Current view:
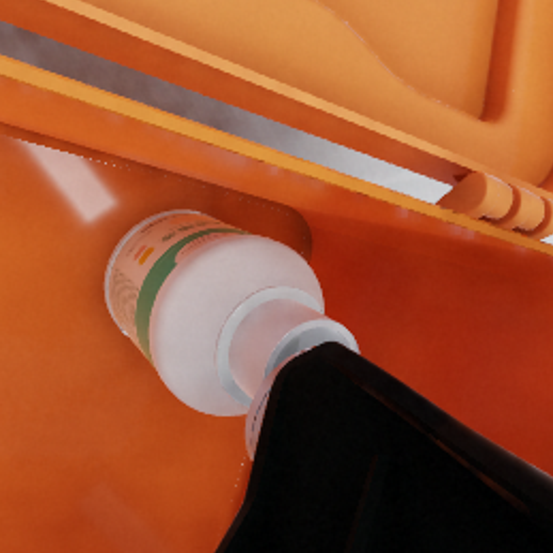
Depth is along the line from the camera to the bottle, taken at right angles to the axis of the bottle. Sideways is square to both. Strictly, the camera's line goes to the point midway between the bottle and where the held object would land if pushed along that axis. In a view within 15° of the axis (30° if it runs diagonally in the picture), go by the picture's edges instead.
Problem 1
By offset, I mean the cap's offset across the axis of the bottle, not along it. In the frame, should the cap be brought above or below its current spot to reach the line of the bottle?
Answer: Above
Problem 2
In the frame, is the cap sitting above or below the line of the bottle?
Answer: Below
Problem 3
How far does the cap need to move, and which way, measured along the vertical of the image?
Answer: 6 mm toward the top
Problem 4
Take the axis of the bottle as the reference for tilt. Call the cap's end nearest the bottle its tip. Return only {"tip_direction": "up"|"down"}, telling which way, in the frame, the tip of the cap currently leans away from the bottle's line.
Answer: {"tip_direction": "up"}
